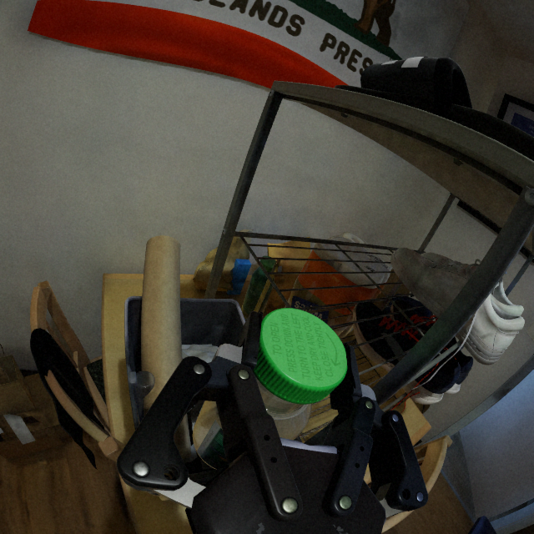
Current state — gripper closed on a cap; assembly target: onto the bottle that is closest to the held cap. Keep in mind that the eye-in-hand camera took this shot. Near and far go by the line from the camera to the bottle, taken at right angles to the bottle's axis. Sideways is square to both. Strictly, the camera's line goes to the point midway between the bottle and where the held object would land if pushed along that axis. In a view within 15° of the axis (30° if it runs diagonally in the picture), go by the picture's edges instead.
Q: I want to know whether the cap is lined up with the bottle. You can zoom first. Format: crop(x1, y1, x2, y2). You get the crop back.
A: crop(170, 290, 340, 460)
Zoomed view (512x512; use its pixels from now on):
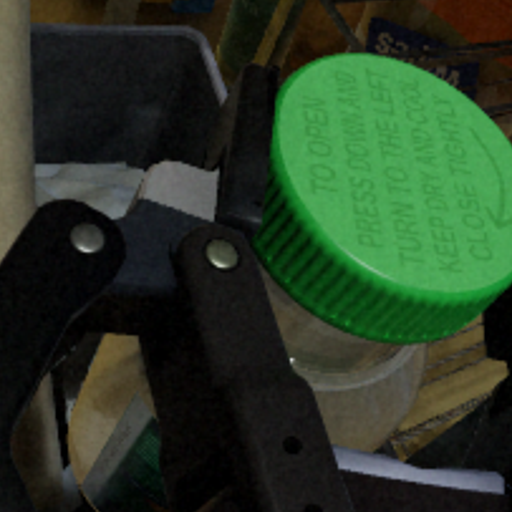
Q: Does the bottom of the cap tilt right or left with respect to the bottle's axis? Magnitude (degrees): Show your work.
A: Bottom at (372, 211)
10 mm back along its center line: (396, 184)
If it were straight, that would be at (393, 182)
The difference has a component of 3.4 px right
At about 5.18 px/mm, that's 3.4 / 5.18 = 0.7 mm
Its back end leans asin(0.7 / 10) = 4° that way, so its bottom points left
=> Left, 4 degrees
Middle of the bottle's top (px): (348, 238)
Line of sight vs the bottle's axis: 42 degrees
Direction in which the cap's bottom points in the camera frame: [-0.40, 0.75, 0.52]
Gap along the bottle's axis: 13.3 mm
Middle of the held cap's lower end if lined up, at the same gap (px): (373, 203)
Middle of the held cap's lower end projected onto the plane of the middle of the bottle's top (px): (346, 247)
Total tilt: 4 degrees
